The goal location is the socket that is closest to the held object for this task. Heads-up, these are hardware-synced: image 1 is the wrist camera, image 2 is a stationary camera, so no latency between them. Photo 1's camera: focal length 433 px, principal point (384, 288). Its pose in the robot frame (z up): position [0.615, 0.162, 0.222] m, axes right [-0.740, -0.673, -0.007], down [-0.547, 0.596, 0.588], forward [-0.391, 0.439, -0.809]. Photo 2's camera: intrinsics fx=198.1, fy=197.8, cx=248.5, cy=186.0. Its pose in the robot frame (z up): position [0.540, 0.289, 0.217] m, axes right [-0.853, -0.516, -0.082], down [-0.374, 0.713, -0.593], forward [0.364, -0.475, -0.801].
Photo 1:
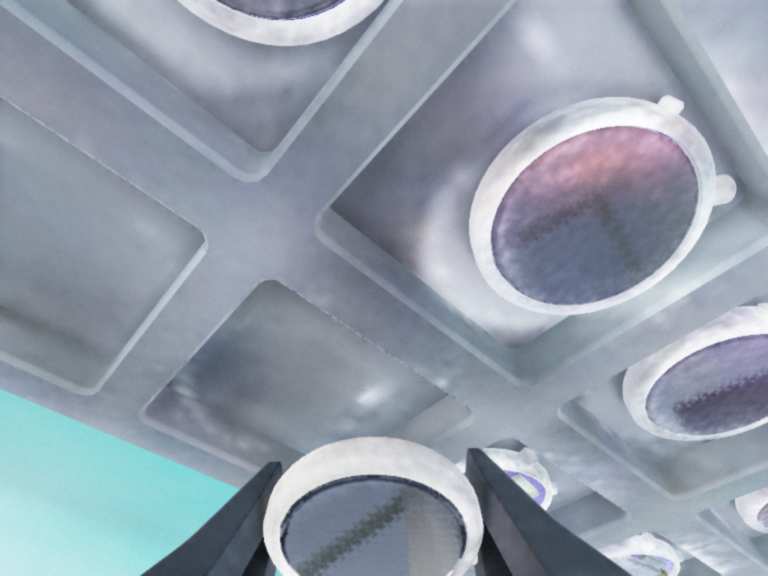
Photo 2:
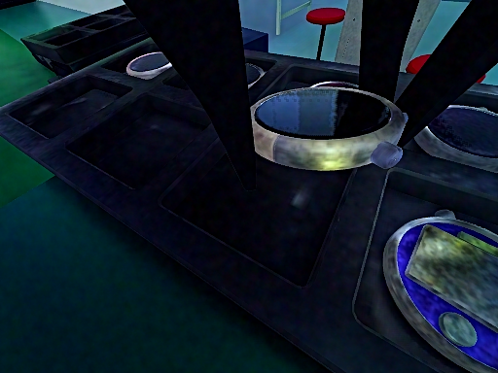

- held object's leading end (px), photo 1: (373, 510)
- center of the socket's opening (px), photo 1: (307, 417)
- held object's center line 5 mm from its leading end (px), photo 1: (373, 531)
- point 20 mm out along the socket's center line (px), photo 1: (293, 492)
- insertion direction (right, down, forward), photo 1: [0.01, -0.59, 0.81]
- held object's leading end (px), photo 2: (314, 133)
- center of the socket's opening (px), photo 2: (261, 178)
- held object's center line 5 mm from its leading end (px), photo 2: (315, 118)
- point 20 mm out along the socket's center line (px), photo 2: (259, 142)
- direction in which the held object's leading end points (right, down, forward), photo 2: [0.10, 0.75, 0.66]
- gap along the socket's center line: 22.1 mm
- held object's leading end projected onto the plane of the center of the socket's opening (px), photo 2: (304, 175)
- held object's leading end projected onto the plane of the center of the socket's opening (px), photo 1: (376, 425)

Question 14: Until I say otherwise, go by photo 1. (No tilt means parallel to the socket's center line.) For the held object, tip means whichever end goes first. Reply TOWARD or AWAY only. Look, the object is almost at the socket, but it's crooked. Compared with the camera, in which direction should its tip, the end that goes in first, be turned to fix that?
TOWARD

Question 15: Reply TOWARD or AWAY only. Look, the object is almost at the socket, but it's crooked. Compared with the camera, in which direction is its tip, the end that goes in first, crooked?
AWAY

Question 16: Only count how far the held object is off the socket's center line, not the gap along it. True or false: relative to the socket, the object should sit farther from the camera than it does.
False

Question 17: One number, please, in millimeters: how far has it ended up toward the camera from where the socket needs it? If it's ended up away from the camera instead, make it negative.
-1.0 mm

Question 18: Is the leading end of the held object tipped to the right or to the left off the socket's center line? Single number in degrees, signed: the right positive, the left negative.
0

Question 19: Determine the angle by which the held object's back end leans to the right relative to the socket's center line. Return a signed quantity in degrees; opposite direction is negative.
0

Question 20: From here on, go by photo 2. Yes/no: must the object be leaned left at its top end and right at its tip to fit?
no

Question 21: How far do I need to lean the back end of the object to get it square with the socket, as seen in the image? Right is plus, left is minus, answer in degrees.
3°

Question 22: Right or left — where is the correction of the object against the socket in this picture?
Left

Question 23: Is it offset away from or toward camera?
Away

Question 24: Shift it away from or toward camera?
Toward
